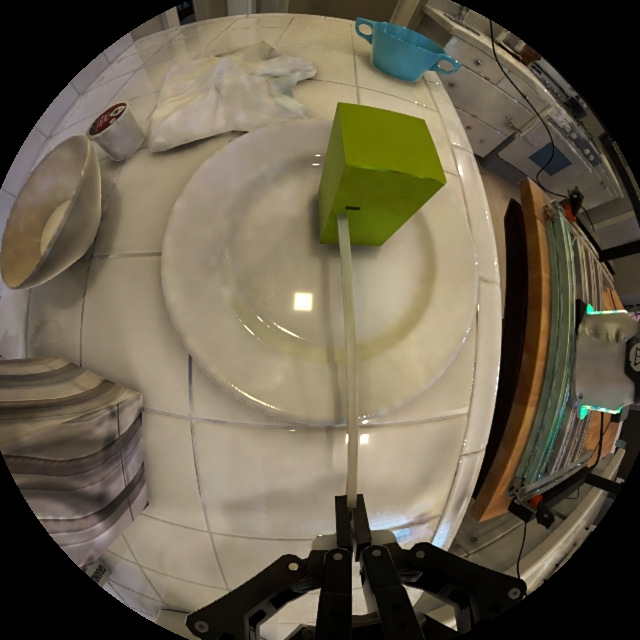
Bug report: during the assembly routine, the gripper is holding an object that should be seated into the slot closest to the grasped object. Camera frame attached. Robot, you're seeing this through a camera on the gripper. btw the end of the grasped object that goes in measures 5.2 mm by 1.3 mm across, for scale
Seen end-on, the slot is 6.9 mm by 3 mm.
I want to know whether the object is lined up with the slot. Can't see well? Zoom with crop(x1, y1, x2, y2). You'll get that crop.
crop(300, 170, 400, 270)
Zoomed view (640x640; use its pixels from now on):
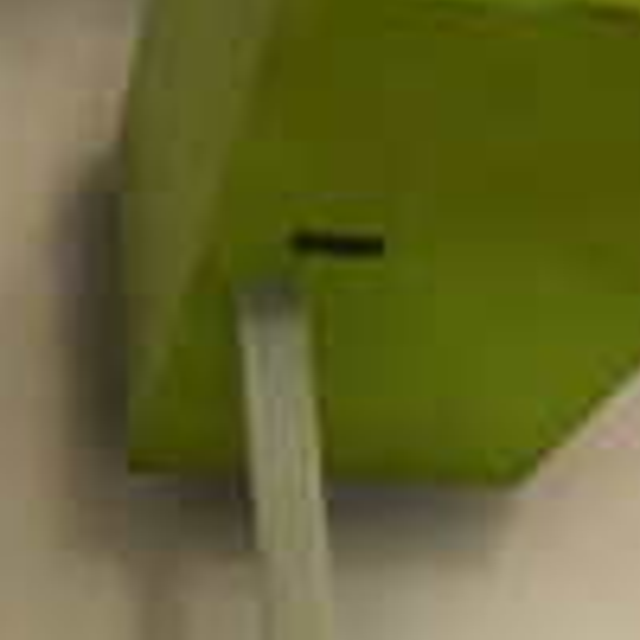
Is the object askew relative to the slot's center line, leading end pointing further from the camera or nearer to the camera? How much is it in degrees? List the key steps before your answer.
Leading end at x=269, y=286
20 mm back along its center line: x=287, y=540
If it were straight, that would be at x=285, y=539
The difference has a component of 1.4 px further from the camera
At about 4.56 px/mm, that's 1.4 / 4.56 = 0.3 mm
Its tail end leans asin(0.3 / 20) = 1° that way, so its leading end points nearer to the camera
Final answer: Nearer, 1°
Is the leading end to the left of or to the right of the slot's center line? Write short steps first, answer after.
Leading end at x=269, y=286, slot at x=337, y=245
Gap along the axis ≈ 1.3 mm
Pushed straight in, it lands at x=268, y=271
Its miss has a component of 71.3 px to the left
Scale that way ≈ 13.84 px/mm
Offset = 71.3 / 13.84 = 5.2 mm
Final answer: Left
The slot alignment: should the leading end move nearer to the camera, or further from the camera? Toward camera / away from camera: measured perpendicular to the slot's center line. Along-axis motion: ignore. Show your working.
Leading end at x=269, y=286, slot at x=337, y=245
Gap along the axis ≈ 1.3 mm
Pushed straight in, it lands at x=268, y=271
Its miss has a component of 22.4 px further from the camera
Scale that way ≈ 6.52 px/mm
Offset = 22.4 / 6.52 = 3.4 mm
Final answer: Nearer
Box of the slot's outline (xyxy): [285, 231, 389, 258]
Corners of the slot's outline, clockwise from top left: x=294, y=231, x=389, y=239, x=378, y=258, x=285, y=252
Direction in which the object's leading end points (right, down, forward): [-0.04, -1.00, 0.04]
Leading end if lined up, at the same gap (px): x=338, y=260
